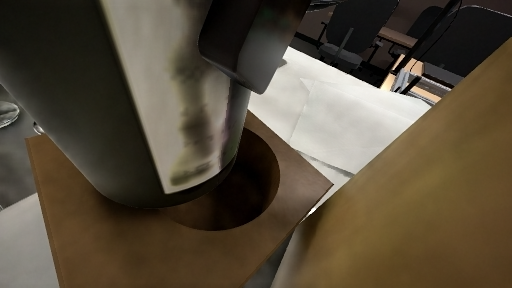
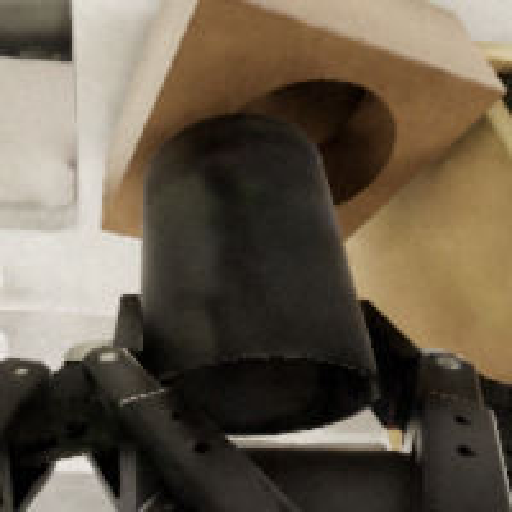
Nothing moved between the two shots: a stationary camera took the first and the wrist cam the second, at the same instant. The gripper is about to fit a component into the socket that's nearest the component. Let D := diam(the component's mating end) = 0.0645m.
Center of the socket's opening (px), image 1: (219, 163)
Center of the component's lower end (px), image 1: (172, 147)
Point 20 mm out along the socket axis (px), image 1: (223, 135)
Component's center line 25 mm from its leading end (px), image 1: (164, 106)
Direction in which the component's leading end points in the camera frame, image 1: [-0.22, 0.67, 0.71]
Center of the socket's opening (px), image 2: (296, 160)
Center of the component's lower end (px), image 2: (230, 180)
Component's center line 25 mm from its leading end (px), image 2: (236, 234)
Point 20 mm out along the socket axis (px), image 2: (307, 202)
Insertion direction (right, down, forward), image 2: [0.00, -0.82, 0.57]
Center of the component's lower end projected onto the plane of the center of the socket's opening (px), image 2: (229, 176)
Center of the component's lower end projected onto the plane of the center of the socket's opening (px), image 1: (172, 150)
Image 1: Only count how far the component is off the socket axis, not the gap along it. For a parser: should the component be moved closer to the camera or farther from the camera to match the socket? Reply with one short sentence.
It should be moved closer to the camera.
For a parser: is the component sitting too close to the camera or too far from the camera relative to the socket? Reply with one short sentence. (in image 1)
It is too far from the camera.
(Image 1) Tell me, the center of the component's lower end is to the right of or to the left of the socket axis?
Left
